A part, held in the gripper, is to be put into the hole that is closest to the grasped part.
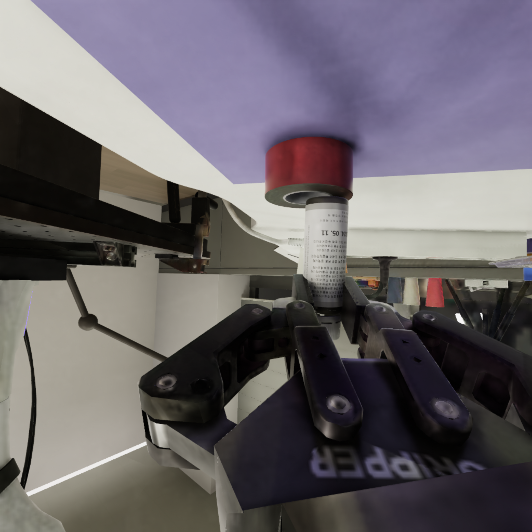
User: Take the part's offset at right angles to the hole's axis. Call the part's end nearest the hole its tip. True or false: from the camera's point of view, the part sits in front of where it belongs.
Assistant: True

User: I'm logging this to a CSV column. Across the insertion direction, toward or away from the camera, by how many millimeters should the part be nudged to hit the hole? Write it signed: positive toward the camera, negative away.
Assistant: -8

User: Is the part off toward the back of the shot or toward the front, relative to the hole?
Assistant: Toward the front

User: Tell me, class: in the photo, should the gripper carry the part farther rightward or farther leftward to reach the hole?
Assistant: It should carry it farther leftward.

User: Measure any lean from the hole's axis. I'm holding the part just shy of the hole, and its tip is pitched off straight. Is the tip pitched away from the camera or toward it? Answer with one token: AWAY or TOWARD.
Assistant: TOWARD
